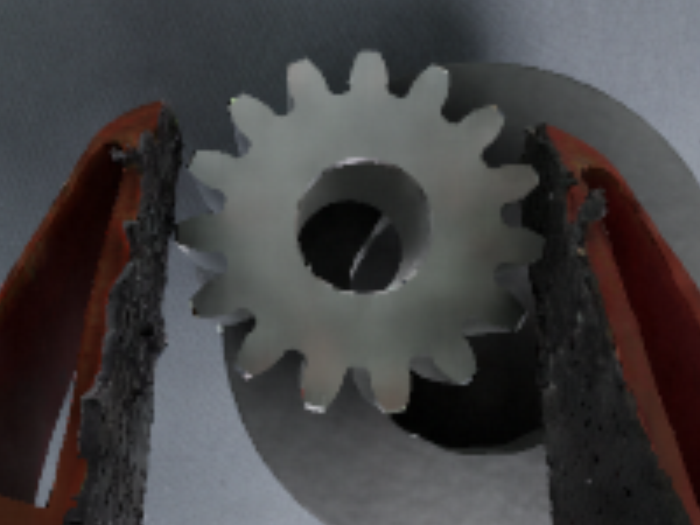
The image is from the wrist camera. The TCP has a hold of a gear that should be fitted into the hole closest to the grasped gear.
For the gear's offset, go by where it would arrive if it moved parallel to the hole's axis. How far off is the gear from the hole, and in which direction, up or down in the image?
9 mm up

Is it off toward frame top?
Yes

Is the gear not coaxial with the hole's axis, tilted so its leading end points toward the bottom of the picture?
no

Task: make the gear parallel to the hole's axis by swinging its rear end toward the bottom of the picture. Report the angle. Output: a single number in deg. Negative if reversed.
-2.8

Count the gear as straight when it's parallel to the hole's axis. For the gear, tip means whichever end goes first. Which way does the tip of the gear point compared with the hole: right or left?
Left

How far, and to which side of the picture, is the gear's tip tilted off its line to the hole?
2.9° to the left

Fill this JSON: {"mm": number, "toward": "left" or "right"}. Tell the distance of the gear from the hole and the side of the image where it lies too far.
{"mm": 21, "toward": "left"}

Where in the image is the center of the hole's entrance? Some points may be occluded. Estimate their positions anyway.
[493, 309]

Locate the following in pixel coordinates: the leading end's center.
[348, 252]

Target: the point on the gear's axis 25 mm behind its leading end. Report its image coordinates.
[364, 226]

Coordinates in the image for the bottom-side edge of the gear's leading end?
[351, 401]

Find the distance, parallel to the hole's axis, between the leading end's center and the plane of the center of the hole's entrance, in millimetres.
Unclear from nearly end-on: roughly 0 to 8 mm. A look from the side would help.

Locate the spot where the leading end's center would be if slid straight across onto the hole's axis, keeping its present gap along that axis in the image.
[499, 306]

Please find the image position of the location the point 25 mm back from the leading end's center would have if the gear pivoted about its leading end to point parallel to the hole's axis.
[352, 215]

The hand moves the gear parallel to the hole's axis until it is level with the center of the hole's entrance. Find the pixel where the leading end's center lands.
[347, 257]
